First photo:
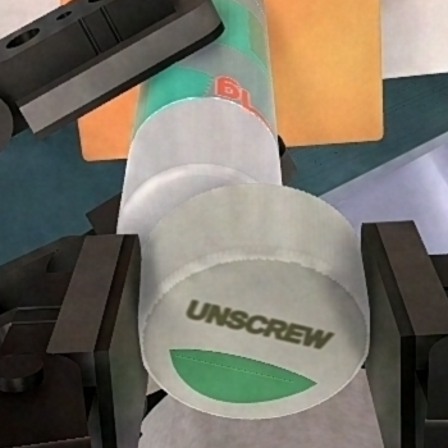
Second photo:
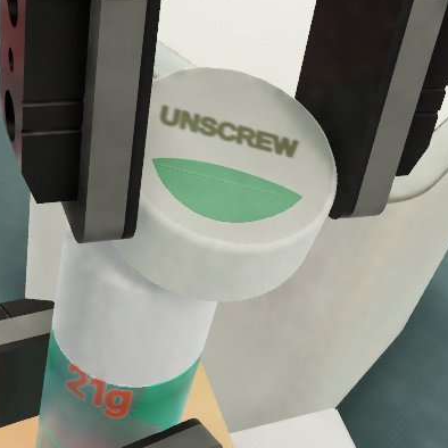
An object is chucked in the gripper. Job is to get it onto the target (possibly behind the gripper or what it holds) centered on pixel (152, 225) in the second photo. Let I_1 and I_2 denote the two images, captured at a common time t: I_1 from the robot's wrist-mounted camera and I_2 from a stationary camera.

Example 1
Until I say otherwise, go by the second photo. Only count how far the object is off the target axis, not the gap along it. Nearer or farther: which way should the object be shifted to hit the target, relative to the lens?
Nearer
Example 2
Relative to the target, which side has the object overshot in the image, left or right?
Right
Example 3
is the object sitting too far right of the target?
yes
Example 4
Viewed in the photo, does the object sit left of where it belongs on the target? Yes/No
No
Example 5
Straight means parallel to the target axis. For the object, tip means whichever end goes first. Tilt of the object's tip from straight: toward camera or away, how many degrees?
Away, 9°
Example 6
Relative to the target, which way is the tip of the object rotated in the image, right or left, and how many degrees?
Left, 5 degrees
